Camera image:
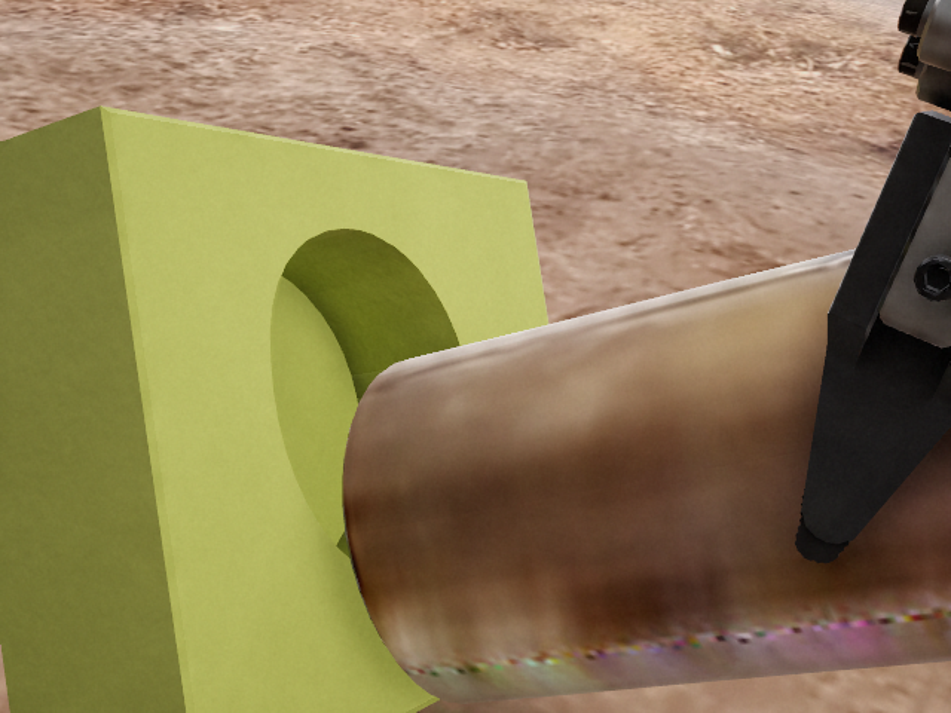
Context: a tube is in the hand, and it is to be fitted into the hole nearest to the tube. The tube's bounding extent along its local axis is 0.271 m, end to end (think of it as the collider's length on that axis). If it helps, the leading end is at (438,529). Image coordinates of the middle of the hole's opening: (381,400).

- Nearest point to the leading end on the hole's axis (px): (401,397)
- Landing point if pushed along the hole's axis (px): (418,531)

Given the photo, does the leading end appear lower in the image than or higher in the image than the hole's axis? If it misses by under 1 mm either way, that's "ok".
Lower

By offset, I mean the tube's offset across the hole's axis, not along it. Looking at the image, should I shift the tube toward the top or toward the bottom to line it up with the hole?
Shift it toward the top of the image.

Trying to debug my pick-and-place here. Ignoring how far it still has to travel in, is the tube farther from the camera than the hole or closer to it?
Farther

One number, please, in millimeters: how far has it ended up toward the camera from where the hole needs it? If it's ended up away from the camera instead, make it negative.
-7.1 mm

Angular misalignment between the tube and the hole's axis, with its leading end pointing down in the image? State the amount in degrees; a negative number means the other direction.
2.9
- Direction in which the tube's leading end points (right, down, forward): [-0.85, 0.20, 0.49]
